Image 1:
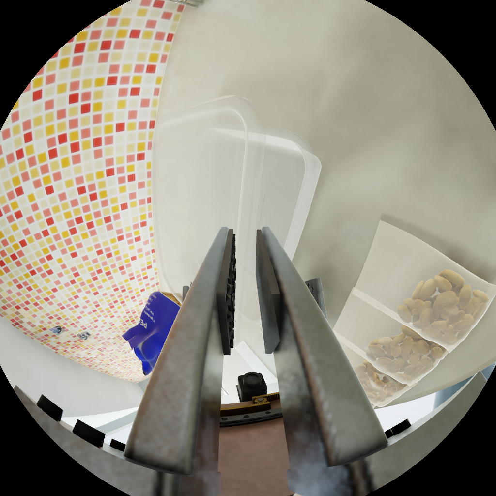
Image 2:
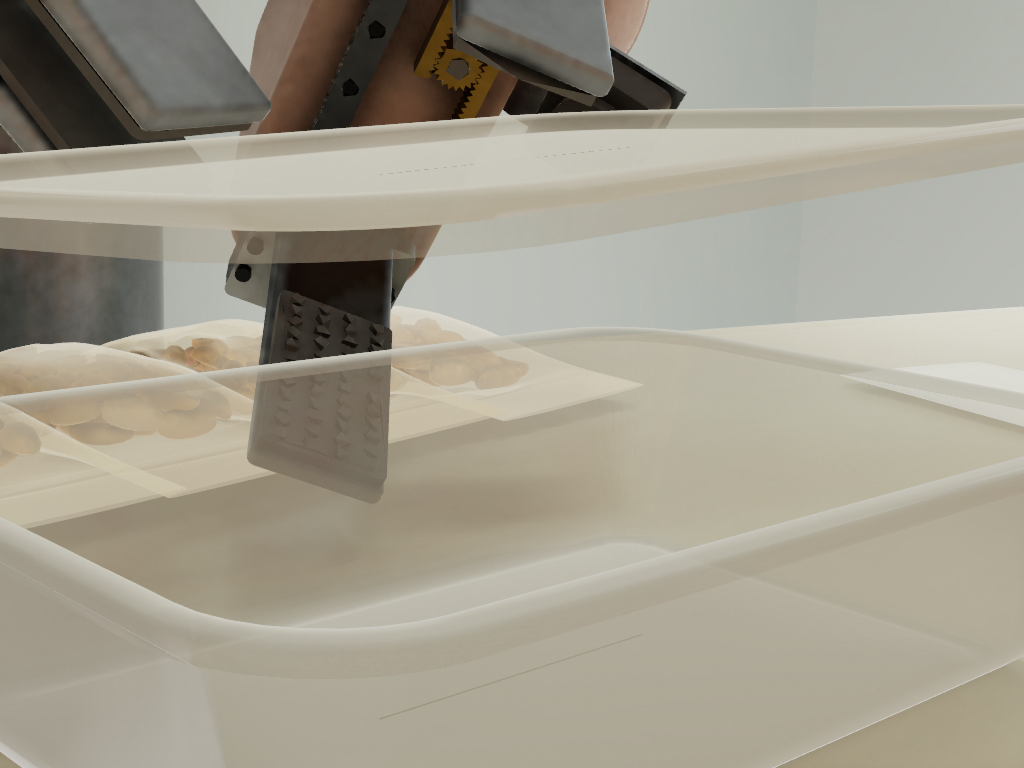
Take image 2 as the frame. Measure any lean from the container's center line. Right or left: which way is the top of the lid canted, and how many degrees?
Left, 4 degrees
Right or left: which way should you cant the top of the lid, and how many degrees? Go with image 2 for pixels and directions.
Right, 4 degrees
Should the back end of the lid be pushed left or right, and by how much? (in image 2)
Right, 4°
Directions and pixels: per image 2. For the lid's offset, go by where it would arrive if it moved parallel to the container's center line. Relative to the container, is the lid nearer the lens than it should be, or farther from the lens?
Nearer
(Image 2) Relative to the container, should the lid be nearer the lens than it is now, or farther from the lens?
Farther
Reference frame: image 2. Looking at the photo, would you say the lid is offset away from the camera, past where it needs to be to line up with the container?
No
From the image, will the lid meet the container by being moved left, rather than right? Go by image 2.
No
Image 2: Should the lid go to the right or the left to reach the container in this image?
The right
